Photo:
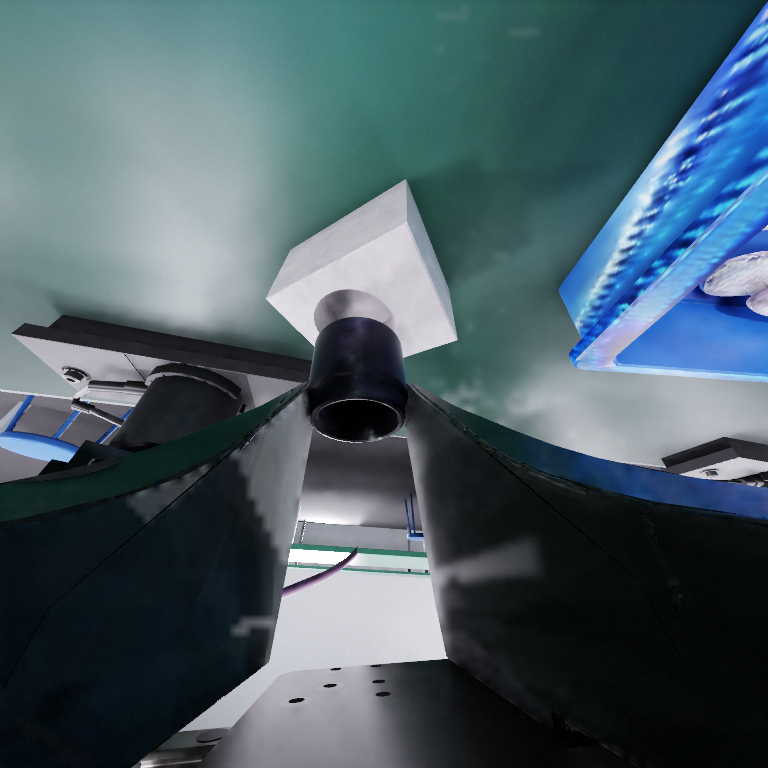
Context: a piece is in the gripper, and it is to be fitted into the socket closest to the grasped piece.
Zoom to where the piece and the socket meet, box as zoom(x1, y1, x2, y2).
zoom(240, 230, 480, 470)
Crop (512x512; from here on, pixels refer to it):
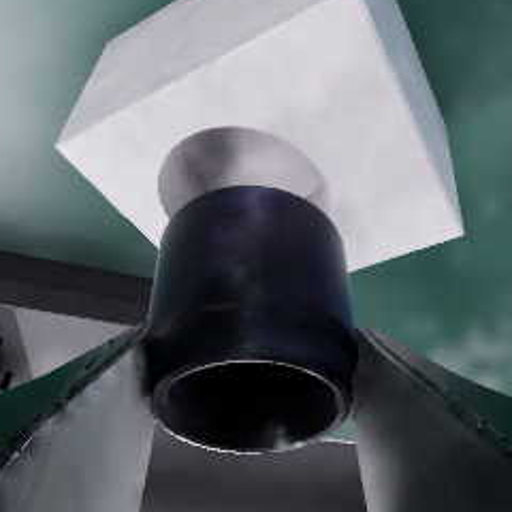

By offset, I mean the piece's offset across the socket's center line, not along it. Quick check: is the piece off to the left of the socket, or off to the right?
It's off to the right.

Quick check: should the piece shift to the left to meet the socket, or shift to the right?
It should shift to the left.

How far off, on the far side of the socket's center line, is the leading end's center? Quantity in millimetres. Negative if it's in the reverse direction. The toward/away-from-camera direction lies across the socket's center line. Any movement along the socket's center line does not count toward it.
-3.9

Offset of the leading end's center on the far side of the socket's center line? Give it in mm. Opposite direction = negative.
-3.9

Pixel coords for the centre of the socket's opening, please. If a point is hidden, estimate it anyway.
[245, 204]

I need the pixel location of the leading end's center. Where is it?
[254, 256]

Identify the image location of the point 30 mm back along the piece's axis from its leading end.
[254, 381]

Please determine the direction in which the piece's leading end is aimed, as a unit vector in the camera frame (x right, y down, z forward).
[-0.06, -0.80, 0.60]

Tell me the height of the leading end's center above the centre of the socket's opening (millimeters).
19.6 mm

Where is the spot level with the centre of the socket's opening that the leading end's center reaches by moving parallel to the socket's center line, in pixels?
[262, 193]

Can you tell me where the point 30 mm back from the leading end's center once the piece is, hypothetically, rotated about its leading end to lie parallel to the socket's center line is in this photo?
[237, 381]

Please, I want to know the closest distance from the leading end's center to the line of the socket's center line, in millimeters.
5.2 mm
